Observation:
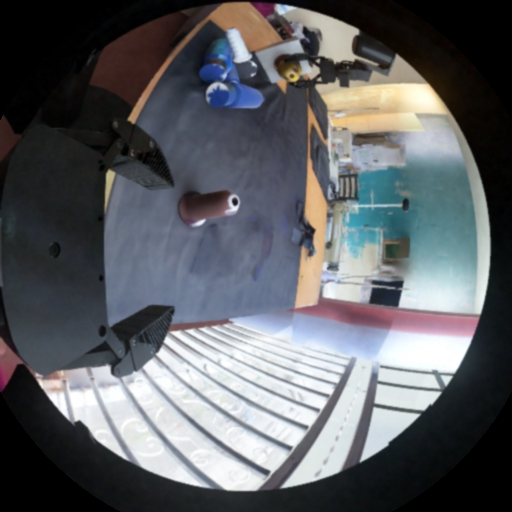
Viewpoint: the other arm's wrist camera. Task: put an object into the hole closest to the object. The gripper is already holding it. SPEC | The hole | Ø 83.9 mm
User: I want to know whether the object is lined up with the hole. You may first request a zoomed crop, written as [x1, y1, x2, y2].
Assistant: [230, 0, 330, 100]
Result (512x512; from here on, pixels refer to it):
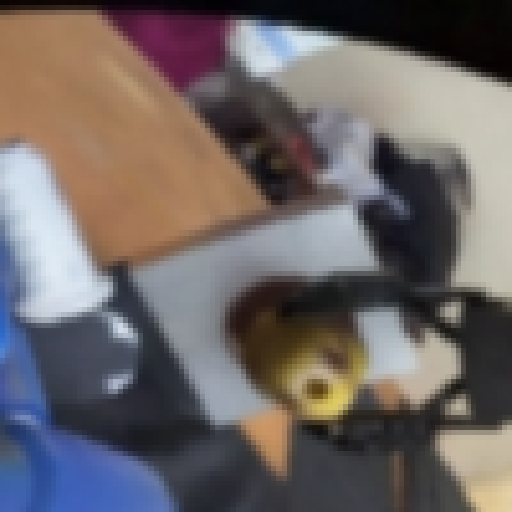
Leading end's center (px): (304, 357)
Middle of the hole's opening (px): (291, 331)
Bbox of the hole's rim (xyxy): [229, 280, 352, 381]
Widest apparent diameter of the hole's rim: 123 px
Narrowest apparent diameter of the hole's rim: 101 px
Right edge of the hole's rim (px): (351, 320)
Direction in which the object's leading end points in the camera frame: [0.05, -0.92, 0.39]
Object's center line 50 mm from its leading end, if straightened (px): (311, 379)
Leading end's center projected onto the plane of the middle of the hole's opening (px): (299, 344)
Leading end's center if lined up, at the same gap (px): (295, 344)
